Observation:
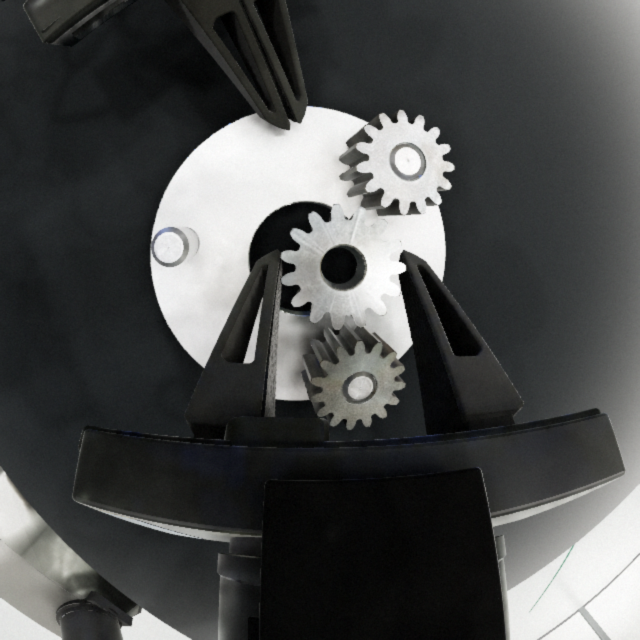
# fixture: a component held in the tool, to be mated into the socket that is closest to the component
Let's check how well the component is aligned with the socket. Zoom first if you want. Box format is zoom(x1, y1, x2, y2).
zoom(230, 170, 510, 450)
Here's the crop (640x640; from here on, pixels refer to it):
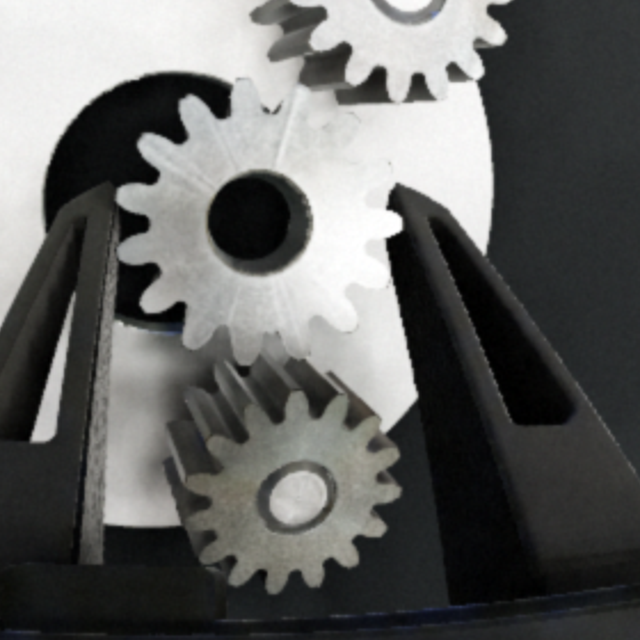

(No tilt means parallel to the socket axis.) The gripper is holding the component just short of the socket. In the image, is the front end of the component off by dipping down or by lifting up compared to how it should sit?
down

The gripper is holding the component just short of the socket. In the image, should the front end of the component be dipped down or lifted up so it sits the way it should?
up

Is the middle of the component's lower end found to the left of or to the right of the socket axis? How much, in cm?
Right, 1.13 cm

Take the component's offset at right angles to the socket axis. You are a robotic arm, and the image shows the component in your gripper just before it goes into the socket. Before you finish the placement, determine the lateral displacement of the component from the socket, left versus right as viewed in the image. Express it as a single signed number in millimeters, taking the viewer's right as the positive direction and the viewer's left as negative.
+11.3 mm

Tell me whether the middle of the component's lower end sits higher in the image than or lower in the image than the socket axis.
Lower

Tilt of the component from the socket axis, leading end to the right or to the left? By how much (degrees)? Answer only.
Right, 10.6°

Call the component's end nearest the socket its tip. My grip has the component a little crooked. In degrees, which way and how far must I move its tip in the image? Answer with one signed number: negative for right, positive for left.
10.6°
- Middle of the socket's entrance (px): [176, 204]
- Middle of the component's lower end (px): [248, 218]
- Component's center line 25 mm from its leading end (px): [258, 222]
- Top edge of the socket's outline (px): [175, 71]
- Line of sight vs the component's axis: 3.6°
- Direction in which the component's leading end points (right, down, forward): [0.00, -0.19, 0.98]
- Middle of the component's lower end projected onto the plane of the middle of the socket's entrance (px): [234, 211]
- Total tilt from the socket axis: 12.1°
